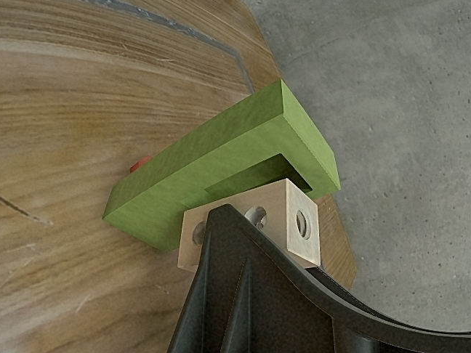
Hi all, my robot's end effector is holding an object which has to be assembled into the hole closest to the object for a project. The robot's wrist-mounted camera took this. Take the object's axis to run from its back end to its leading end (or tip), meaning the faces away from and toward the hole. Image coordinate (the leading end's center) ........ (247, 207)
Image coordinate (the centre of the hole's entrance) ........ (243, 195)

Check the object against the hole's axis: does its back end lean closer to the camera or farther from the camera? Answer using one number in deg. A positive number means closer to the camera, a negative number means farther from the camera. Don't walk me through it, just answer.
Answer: -8.6
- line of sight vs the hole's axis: 53.6°
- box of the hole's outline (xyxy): [179, 152, 313, 226]
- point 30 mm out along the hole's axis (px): (241, 249)

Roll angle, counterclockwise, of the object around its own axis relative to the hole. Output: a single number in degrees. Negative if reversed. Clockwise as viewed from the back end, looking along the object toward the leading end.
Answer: -0.3
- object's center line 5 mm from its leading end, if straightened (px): (247, 216)
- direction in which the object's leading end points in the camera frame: [0.02, -0.91, 0.41]
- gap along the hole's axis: 7.3 mm
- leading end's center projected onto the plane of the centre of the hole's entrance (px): (248, 195)

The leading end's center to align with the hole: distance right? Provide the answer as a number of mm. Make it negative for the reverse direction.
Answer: -2.4
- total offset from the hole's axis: 2.4 mm
